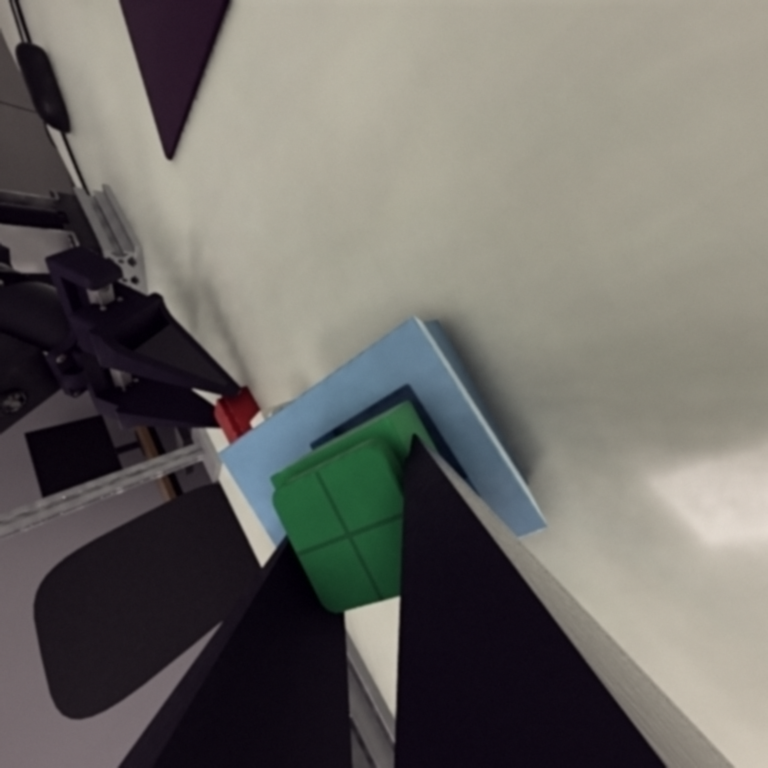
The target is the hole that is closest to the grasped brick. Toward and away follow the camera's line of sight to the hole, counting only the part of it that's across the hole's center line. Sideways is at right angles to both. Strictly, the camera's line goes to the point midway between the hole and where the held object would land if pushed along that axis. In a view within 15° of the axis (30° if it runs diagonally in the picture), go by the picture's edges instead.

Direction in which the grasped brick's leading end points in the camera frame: [0.29, -0.10, 0.95]
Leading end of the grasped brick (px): [386, 478]
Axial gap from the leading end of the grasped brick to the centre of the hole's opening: 2 mm
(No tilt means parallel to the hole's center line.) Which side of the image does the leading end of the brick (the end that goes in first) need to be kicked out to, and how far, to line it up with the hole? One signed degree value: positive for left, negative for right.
3°
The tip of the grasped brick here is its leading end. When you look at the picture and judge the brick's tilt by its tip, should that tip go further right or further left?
The tip should go further left.
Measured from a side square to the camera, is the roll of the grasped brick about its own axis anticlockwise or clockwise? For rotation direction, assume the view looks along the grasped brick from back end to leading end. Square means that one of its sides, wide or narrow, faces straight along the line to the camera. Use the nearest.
Clockwise
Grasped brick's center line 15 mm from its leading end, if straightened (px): [369, 512]
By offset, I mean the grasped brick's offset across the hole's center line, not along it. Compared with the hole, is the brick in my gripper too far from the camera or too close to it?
It's too far from the camera.
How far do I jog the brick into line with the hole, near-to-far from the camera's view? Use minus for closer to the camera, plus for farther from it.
-2 mm
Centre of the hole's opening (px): [389, 469]
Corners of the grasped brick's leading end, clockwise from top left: [314, 448], [409, 399], [470, 513], [366, 549]
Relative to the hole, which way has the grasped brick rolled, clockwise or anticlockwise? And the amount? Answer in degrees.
3° clockwise
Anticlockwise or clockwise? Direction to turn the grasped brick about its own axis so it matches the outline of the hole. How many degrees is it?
3° anticlockwise
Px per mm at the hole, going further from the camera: 3.3
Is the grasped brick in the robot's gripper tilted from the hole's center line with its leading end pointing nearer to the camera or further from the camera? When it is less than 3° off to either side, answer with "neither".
neither
